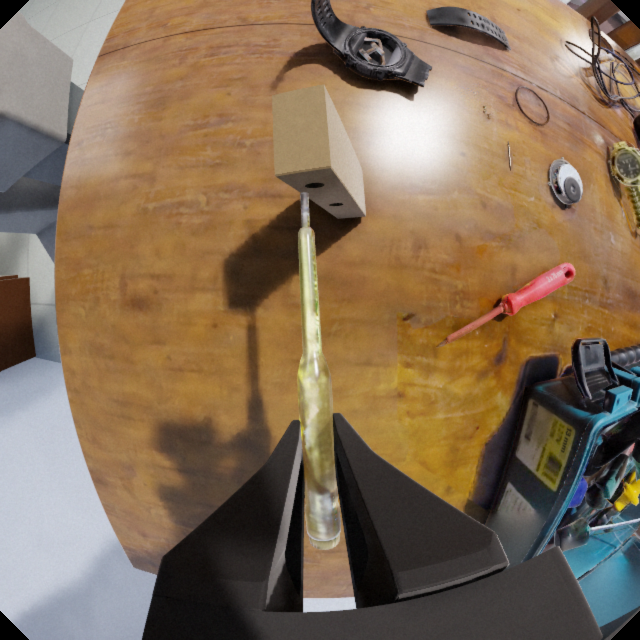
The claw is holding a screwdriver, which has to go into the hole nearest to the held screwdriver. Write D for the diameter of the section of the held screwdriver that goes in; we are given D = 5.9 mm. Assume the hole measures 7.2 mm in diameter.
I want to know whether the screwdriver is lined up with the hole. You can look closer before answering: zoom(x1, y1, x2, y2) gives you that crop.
zoom(270, 150, 390, 270)
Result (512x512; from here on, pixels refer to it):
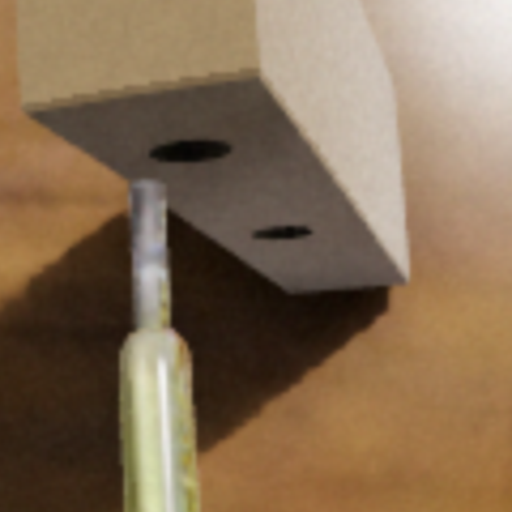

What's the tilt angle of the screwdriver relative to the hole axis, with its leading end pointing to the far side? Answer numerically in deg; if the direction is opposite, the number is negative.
8.7

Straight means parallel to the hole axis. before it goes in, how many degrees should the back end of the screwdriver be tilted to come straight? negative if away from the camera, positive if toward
-8.7°

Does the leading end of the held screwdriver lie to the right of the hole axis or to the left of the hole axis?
Left

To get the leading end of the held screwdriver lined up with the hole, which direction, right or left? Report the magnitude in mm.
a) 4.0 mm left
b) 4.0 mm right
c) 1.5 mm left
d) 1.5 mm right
b

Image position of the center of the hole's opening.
[190, 151]

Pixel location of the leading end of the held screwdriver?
[146, 182]

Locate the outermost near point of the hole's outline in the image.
[190, 140]

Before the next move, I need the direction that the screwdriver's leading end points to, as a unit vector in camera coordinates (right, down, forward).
[-0.05, -1.00, -0.03]

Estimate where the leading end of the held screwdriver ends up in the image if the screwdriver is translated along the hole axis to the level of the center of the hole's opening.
[144, 159]

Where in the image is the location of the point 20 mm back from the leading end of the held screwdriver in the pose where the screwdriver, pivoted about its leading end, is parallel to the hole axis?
[160, 409]

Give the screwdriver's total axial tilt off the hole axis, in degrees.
8.7°
